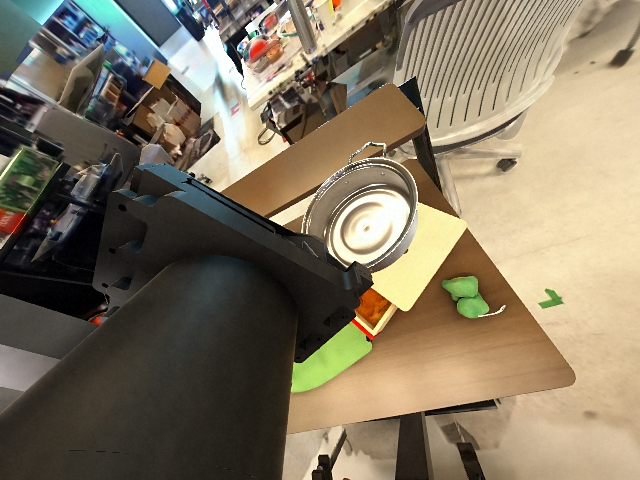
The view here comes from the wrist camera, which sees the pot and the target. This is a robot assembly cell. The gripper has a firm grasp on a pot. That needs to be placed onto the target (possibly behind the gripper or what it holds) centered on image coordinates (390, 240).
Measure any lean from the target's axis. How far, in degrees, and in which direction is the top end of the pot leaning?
11.5° to the left

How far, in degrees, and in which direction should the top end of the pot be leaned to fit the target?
11.5° to the right

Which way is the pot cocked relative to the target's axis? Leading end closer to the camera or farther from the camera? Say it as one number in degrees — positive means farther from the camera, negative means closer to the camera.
-9.0

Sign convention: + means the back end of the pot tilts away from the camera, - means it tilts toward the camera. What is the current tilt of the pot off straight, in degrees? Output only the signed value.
+9.0

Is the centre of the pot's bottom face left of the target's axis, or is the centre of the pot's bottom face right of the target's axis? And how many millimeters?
left, 19.8 mm

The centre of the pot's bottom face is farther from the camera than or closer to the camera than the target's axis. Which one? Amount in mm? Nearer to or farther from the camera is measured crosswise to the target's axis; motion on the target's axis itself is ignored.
closer, 27.1 mm

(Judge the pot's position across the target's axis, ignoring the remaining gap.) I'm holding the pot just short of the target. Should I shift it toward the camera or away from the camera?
I should shift it away from the camera.
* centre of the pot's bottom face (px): [365, 227]
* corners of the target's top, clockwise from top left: [377, 185], [470, 222], [406, 313], [327, 255]
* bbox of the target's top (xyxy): [327, 185, 470, 313]
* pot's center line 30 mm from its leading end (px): [348, 211]
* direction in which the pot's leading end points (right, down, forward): [0.61, 0.37, 0.71]

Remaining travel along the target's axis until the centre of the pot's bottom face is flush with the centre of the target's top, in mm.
Can't tell exactly at this size: roughly 119 to 151 mm. A closer look would help.
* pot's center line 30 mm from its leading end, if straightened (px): [357, 213]
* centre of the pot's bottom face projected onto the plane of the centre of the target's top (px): [383, 261]
